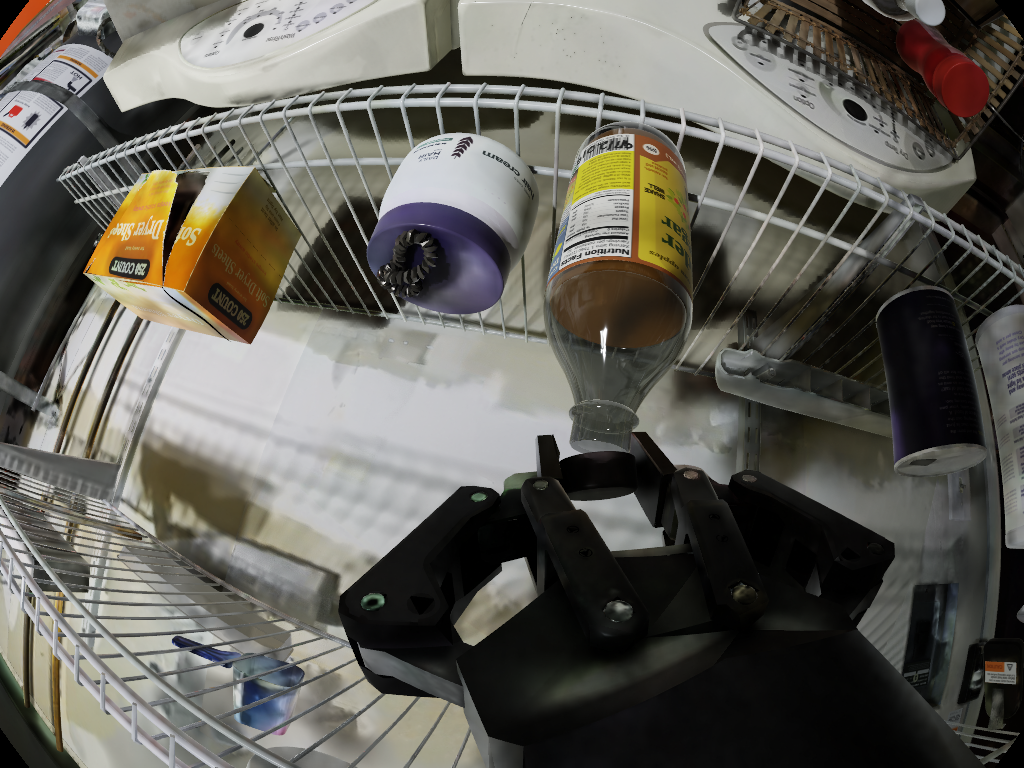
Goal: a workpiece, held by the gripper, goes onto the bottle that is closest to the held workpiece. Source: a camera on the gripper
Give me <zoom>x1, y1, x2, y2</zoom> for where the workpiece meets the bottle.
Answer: <zoom>540, 400, 680, 540</zoom>
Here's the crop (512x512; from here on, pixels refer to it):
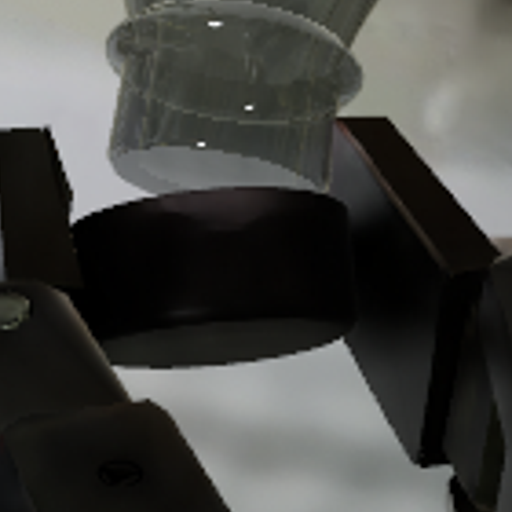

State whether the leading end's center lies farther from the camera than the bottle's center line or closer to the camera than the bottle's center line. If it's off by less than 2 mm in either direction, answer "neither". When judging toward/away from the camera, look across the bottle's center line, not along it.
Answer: Closer

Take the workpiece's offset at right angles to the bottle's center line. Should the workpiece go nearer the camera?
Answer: No

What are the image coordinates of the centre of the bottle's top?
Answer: [213, 182]

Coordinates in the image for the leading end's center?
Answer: [205, 226]

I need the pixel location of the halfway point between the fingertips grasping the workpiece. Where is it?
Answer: [187, 203]

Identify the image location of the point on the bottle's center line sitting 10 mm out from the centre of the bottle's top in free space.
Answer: [197, 270]

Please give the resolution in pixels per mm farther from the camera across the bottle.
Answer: 2.6

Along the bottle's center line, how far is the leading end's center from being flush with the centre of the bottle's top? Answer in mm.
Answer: 6.5 mm

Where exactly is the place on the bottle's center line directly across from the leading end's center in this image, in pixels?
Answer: [203, 239]

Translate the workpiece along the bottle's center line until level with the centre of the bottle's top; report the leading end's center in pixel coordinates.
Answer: [215, 167]
